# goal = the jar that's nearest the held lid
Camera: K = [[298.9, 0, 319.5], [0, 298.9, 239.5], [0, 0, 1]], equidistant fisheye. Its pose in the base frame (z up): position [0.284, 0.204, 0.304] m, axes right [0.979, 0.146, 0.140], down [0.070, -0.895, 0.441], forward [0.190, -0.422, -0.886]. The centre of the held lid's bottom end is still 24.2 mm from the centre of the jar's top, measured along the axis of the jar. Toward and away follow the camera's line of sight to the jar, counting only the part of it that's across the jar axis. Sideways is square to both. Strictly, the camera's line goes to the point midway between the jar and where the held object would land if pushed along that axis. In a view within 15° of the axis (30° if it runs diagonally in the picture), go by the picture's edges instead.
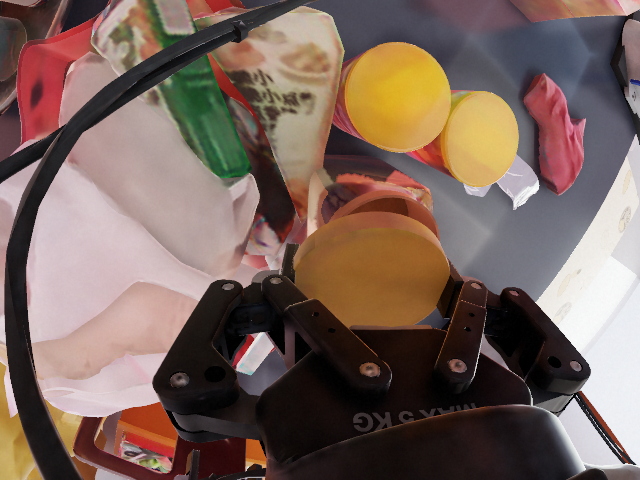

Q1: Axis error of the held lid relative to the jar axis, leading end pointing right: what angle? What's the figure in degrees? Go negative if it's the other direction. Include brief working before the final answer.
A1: Leading end at [369, 277]
10 mm back along its center line: [371, 292]
If it were straight, that would be at [374, 288]
The difference has a component of 4.9 px left
At about 2.08 px/mm, that's 4.9 / 2.08 = 2.4 mm
Its tail end leans asin(2.4 / 10) = 14° that way, so its leading end points right
Answer: +14
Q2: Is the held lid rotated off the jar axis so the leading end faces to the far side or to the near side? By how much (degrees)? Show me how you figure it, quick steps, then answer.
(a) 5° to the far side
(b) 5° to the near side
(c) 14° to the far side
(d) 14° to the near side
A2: Leading end at [369, 277]
10 mm back along its center line: [371, 292]
If it were straight, that would be at [374, 288]
The difference has a component of 1.5 px to the far side
At about 1.58 px/mm, that's 1.5 / 1.58 = 0.9 mm
Its tail end leans asin(0.9 / 10) = 5° that way, so its leading end points to the near side
Answer: b
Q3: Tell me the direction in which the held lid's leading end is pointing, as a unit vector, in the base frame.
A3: [0.12, 0.23, -0.97]
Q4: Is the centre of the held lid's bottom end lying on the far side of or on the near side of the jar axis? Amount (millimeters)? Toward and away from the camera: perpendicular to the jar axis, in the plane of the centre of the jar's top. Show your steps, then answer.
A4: Leading end at [369, 277], jar at [384, 254]
Gap along the axis ≈ 24.2 mm
Pushed straight on, it lands at [357, 254]
Its miss has a component of 14.4 px to the near side
Scale that way ≈ 1.42 px/mm
Offset = 14.4 / 1.42 = 10.1 mm
Answer: 10.1 mm to the near side
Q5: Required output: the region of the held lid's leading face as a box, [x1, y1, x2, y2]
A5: [291, 211, 444, 323]
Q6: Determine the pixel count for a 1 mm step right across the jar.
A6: 1.7
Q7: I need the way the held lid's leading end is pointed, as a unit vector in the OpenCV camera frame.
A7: [0.01, -0.62, 0.78]
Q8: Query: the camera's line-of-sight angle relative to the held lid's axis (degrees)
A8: 46
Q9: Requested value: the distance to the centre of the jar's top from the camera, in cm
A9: 17.7 cm
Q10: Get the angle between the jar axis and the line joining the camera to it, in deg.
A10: 36
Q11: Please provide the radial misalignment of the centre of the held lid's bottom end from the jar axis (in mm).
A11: 16.9
